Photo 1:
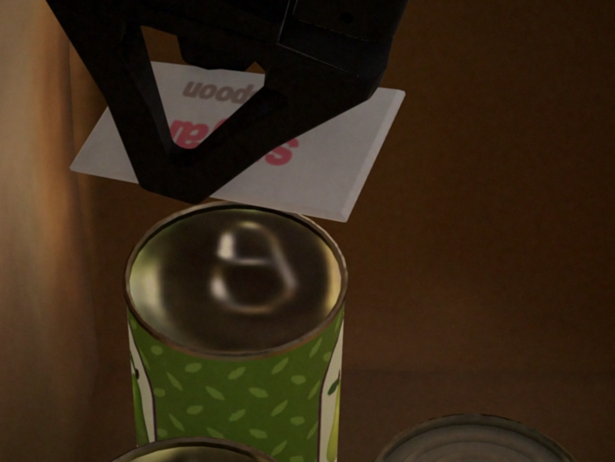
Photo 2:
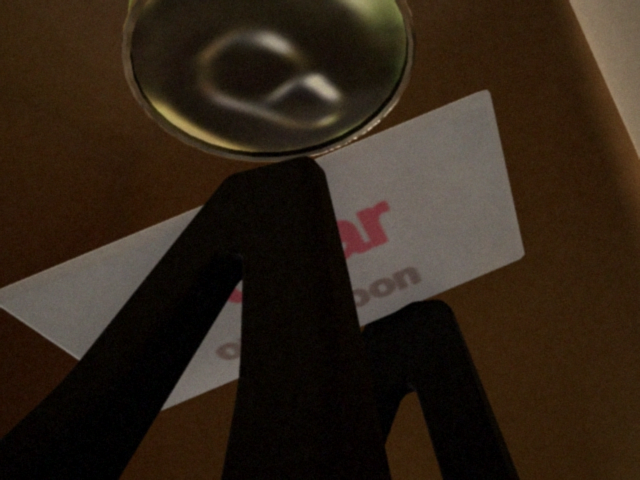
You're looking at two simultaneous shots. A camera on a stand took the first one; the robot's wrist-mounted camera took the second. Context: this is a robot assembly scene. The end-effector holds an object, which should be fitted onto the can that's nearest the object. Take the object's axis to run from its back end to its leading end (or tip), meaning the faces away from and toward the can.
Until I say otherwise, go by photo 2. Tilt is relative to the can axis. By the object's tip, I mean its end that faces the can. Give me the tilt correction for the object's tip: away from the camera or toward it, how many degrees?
Toward the camera, 12°
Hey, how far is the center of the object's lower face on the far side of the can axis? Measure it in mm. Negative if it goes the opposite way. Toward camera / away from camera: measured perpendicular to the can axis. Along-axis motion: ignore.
0
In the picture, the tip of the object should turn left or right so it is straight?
right
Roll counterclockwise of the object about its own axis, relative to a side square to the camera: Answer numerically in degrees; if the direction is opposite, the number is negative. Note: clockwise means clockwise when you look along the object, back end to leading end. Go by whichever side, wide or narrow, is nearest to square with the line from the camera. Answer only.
11
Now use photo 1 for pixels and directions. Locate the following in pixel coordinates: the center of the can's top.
(235, 274)
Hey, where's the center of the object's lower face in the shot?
(235, 140)
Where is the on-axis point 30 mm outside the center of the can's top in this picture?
(234, 184)
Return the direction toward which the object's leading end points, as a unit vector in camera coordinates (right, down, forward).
[0.23, 0.68, 0.69]
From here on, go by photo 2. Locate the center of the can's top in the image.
(272, 71)
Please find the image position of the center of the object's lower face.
(286, 265)
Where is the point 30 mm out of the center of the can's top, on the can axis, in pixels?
(282, 194)
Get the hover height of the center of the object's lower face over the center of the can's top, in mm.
44
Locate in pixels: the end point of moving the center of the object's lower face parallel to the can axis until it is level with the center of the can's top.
(271, 72)
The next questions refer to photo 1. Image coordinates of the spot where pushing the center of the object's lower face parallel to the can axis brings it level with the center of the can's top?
(237, 273)
